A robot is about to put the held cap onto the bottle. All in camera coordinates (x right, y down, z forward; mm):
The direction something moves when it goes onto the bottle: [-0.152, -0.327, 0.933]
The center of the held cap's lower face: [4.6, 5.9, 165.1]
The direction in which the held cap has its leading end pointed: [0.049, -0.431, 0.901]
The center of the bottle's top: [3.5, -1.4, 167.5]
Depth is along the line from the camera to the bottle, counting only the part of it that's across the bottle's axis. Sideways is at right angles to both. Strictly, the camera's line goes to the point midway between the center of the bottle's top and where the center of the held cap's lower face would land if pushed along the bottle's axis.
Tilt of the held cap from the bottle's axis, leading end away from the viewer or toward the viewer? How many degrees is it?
Toward, 1°
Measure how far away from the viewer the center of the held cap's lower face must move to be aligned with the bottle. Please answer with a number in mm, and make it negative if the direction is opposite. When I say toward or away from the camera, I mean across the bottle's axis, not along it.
-5.7
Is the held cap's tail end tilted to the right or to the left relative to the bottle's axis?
Left
